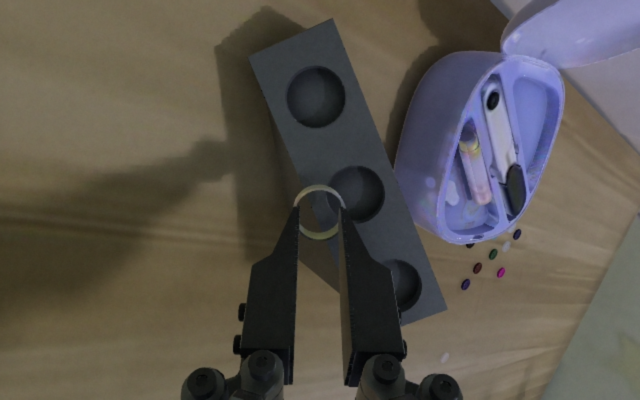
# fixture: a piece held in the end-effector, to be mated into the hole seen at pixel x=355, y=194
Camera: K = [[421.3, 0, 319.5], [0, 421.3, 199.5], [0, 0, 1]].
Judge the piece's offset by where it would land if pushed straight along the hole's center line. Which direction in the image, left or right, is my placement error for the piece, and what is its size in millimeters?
Left, 14 mm
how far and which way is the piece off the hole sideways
14 mm left
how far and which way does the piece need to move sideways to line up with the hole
14 mm right
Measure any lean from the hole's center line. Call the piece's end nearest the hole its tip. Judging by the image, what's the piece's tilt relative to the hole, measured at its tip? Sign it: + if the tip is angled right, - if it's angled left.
-5°
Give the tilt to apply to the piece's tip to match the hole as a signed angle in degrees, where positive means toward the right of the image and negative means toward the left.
+5°
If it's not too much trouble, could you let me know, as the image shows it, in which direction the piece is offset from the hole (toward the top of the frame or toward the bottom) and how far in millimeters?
Toward the bottom of the frame, 5 mm
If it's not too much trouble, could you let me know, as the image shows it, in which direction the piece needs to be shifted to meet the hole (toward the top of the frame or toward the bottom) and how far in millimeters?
Toward the top of the frame, 5 mm
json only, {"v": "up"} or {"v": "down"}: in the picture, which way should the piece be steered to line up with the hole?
{"v": "up"}
